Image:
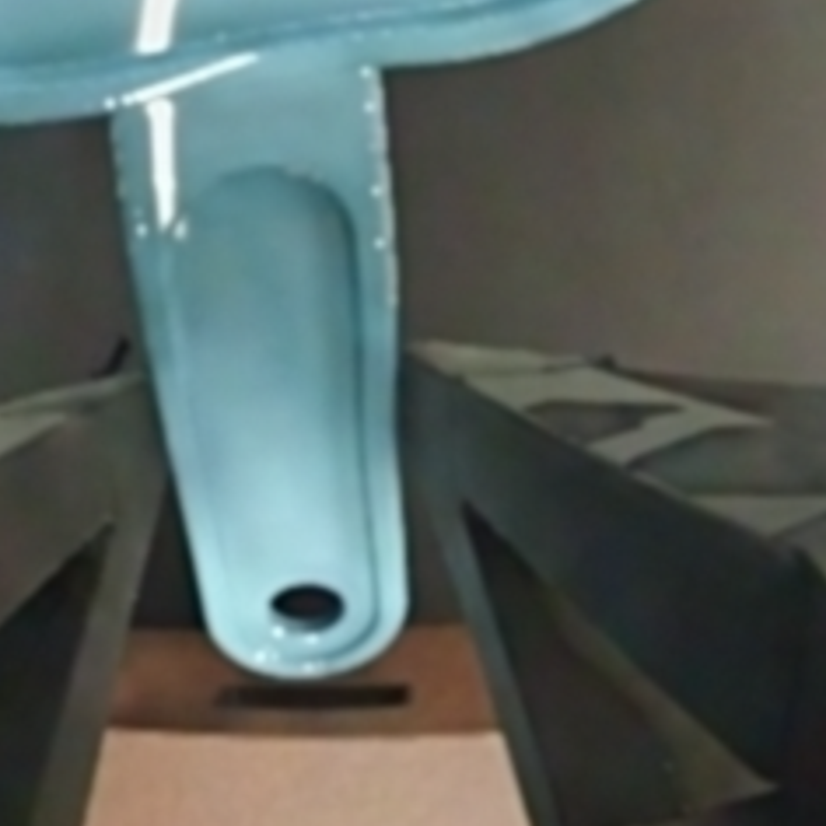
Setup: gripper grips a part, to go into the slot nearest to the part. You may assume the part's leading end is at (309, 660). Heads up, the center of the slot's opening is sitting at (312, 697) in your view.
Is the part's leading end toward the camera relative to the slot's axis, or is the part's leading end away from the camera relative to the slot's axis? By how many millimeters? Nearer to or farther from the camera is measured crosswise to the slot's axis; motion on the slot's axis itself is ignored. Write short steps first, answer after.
Leading end at (309, 660), slot at (312, 697)
Gap along the axis ≈ 7.0 mm
Pushed straight in, it lands at (312, 702)
Its miss has a component of 4.8 px toward the camera
Scale that way ≈ 2.85 px/mm
Offset = 4.8 / 2.85 = 1.7 mm
=> toward, 1.7 mm
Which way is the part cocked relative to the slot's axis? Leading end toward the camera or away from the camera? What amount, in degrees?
away, 29°
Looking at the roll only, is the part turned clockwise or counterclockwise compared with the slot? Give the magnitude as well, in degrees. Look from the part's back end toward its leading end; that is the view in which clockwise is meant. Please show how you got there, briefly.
Across its leading end, its midline runs from (268, 663) to (351, 657)
Matched to the slot, that would run from (268, 658) to (351, 662)
So it's rolled about 9° counterclockwise
=> counterclockwise, 9°
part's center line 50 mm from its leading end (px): (283, 385)
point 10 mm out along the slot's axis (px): (308, 638)
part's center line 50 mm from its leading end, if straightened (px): (285, 322)
